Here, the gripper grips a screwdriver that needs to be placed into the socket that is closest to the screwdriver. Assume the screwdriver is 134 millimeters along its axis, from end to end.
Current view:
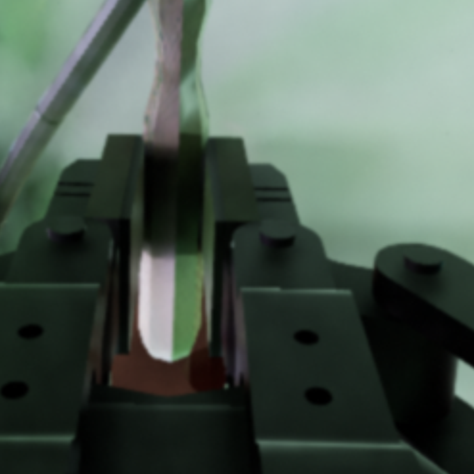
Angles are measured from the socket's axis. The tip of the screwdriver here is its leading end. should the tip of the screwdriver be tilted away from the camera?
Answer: yes
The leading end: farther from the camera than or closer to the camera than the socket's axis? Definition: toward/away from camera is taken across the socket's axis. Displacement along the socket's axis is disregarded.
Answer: Closer
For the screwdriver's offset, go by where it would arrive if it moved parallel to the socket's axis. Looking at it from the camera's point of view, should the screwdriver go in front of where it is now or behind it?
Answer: behind
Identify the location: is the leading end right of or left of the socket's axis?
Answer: Left
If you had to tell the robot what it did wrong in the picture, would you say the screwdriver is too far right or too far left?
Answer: I'd say it's too far left.
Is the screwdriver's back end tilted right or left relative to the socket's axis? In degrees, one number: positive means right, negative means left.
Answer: +1.5
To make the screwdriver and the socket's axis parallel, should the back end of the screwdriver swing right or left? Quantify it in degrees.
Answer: Left, 1.5°
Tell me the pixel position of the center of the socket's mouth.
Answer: (214, 369)
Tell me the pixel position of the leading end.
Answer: (169, 342)
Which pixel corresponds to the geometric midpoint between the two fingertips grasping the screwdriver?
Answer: (173, 201)
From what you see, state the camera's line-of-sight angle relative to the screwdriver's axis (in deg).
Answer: 50.0°
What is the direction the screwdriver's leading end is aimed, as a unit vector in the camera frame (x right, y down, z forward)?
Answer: [-0.03, 0.93, 0.36]
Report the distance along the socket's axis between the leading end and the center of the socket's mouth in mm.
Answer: 11.1 mm
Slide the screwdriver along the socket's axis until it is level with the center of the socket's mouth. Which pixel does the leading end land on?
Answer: (169, 385)
